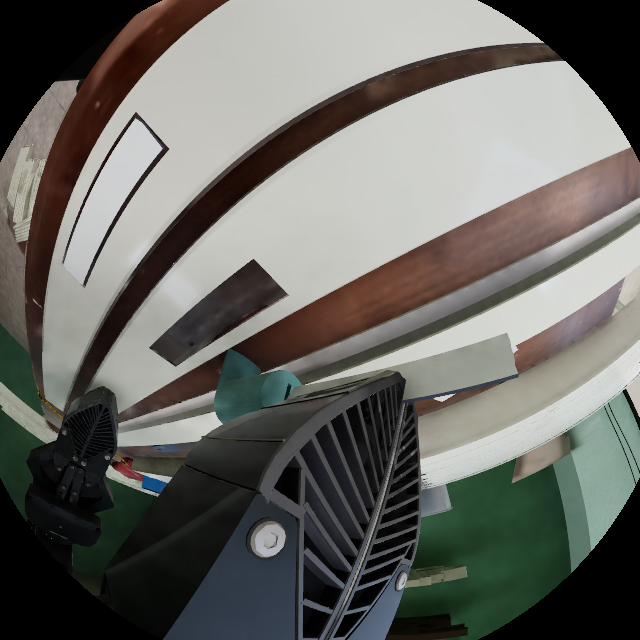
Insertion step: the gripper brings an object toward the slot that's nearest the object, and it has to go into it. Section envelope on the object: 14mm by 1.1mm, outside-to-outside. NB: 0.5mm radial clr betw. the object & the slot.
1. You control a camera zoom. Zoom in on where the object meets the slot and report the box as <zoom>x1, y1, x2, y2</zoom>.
<zoom>230, 360, 330, 460</zoom>
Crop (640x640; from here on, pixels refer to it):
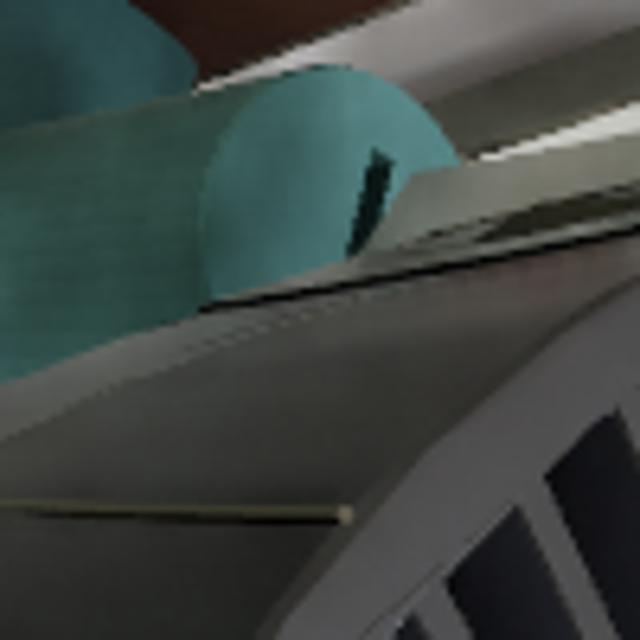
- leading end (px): (360, 261)
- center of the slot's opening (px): (358, 259)
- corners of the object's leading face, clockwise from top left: (412, 173), (422, 185), (304, 354), (292, 342)
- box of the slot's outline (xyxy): [320, 146, 394, 375]
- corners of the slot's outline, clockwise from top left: (372, 146), (394, 161), (345, 375), (320, 363)
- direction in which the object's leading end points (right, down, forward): [-0.72, 0.31, 0.63]
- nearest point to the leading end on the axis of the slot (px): (416, 252)

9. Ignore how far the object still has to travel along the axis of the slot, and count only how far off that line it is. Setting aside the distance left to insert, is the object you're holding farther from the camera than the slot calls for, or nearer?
Nearer

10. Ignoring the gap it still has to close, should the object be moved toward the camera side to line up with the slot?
No

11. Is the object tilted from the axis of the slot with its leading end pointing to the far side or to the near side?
far side

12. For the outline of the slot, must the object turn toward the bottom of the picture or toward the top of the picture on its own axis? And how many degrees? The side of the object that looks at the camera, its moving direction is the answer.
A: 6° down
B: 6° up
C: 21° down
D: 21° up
C
